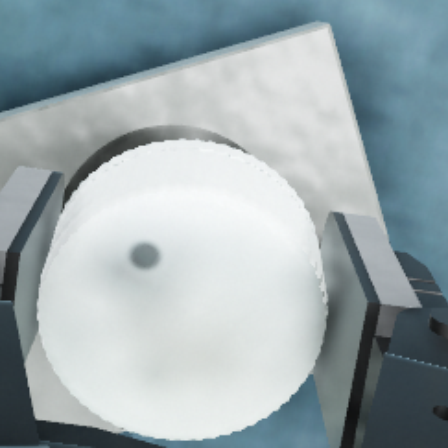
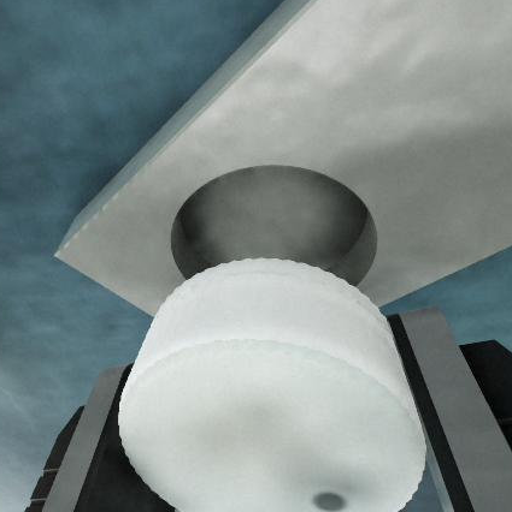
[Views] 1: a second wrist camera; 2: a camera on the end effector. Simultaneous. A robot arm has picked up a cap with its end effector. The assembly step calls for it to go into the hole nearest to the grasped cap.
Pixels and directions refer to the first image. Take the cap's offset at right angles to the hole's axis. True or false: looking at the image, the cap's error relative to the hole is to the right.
True
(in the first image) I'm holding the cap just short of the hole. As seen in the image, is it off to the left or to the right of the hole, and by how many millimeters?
To the right, 1.8 mm
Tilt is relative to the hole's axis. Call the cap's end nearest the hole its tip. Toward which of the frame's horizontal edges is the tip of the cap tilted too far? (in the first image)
Toward the top edge
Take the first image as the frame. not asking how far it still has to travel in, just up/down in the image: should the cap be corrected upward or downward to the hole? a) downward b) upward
a
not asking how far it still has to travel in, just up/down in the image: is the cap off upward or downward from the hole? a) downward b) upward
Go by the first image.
b
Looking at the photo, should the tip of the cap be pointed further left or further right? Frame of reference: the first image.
It should be pointed further left.
